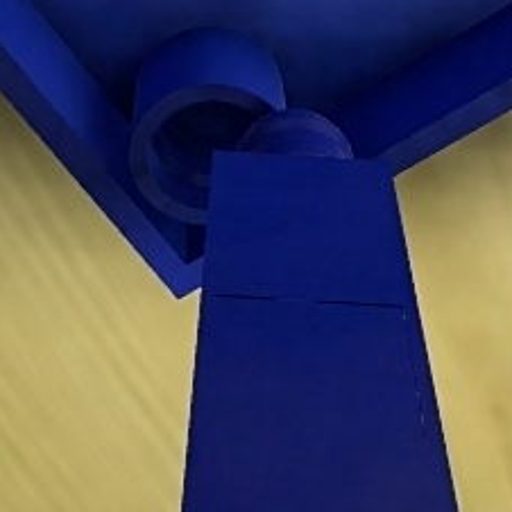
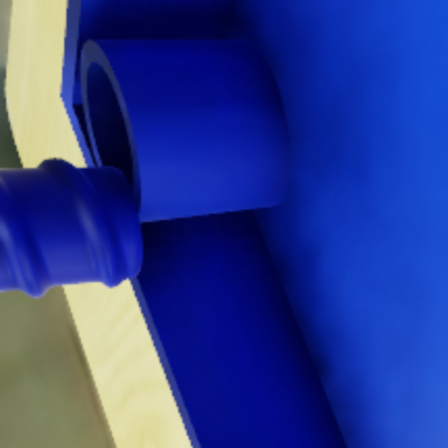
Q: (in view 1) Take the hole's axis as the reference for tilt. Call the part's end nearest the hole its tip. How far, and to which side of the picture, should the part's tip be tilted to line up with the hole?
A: 3.9° to the left

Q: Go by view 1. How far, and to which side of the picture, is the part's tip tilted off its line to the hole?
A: 3.9° to the right

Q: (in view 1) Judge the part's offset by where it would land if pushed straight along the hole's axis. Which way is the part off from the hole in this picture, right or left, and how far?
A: Right, 16 mm

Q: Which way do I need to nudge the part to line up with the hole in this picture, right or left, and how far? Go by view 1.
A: Left, 16 mm
